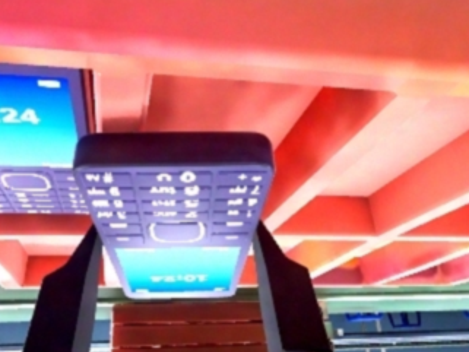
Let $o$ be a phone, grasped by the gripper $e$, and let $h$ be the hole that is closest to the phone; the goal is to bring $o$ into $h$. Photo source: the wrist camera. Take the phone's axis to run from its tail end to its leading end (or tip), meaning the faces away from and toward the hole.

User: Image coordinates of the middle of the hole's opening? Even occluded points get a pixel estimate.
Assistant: (218, 186)

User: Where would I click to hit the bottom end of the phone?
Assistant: (178, 221)

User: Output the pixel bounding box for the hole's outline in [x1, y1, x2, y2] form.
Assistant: [126, 73, 399, 235]

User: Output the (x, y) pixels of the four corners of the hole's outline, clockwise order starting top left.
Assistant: (146, 73), (399, 91), (249, 235), (126, 233)

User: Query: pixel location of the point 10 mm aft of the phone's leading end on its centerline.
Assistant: (178, 245)

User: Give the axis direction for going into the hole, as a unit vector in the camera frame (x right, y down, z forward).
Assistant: [-0.04, -0.90, 0.44]

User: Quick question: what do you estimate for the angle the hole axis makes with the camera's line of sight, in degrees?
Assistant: 69°

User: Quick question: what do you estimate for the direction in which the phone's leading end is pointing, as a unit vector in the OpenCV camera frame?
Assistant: [-0.02, -0.84, 0.54]

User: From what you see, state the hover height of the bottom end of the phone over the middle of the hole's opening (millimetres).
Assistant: 9.4 mm

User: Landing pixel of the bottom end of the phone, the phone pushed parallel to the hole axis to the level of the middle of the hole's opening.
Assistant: (178, 199)

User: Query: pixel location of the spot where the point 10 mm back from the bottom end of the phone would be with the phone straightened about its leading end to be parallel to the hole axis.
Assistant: (178, 246)

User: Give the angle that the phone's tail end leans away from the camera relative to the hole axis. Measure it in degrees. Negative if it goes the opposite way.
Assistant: -7

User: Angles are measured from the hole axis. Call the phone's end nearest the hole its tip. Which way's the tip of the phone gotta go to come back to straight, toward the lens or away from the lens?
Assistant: Toward

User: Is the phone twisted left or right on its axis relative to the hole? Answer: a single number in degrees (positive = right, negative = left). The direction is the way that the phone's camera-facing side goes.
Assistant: -9

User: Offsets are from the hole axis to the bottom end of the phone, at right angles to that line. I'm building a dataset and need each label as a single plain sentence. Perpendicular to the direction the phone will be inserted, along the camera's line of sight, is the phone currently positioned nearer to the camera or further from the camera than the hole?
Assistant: It is positioned further from the camera.
